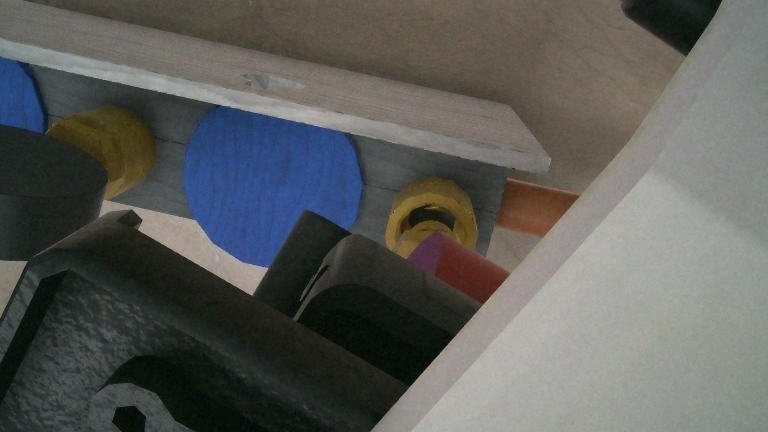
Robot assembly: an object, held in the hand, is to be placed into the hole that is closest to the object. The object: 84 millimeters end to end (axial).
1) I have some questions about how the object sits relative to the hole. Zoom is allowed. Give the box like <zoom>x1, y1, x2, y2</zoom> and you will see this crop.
<zoom>360, 180, 500, 320</zoom>
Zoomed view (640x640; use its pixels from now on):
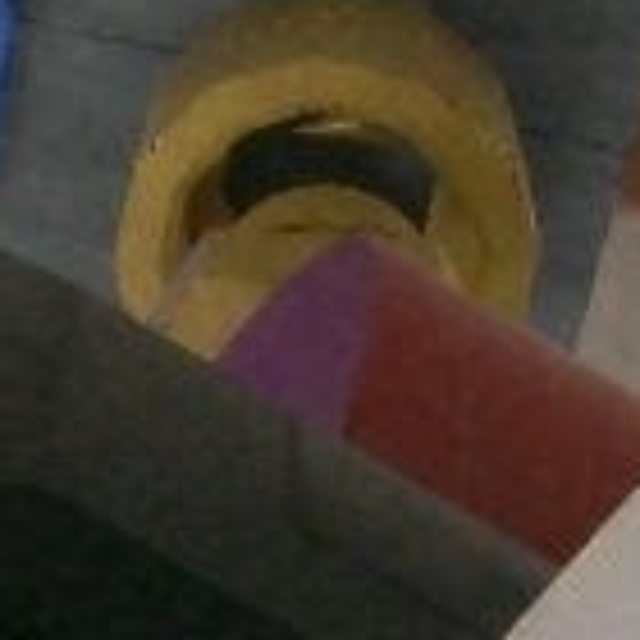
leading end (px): [325, 276]
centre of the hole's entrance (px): [324, 261]
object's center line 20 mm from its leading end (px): [316, 401]
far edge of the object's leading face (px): [319, 372]
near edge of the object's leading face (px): [332, 178]
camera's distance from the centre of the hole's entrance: 20.5 cm
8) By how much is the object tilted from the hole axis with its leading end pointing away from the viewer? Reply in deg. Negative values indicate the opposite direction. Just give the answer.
-4
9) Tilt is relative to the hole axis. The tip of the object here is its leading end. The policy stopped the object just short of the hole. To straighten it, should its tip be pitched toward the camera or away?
Its tip should be pitched away from the camera.
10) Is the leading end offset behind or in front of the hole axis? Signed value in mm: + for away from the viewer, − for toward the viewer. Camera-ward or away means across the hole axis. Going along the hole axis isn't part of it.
-1
